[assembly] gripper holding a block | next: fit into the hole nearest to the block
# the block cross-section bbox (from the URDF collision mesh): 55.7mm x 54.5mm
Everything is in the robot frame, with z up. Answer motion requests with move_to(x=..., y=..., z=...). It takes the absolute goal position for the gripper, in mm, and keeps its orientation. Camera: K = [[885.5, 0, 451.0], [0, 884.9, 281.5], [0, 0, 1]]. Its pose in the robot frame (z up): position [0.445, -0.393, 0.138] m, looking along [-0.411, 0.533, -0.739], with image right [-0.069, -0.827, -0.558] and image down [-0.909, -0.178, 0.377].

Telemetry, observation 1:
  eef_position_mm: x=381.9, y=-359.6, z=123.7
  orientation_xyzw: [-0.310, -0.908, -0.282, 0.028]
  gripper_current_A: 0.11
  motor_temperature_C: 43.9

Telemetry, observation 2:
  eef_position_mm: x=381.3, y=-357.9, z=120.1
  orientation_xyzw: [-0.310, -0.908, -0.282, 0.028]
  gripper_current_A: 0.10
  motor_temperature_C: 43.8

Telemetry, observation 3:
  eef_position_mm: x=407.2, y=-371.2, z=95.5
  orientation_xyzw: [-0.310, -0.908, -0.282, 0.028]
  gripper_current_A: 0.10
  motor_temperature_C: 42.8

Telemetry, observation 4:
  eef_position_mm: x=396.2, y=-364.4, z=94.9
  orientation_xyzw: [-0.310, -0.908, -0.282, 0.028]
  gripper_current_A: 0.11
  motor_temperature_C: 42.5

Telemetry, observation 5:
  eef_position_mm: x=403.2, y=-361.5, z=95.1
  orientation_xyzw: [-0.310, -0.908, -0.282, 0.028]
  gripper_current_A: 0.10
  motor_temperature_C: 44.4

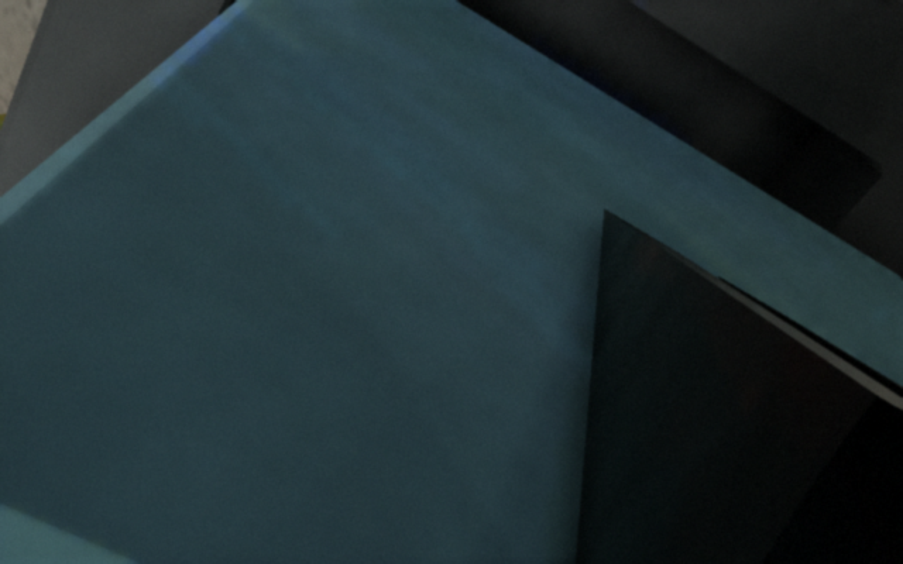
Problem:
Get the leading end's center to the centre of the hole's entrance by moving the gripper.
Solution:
move_to(x=408.5, y=-357.2, z=89.1)
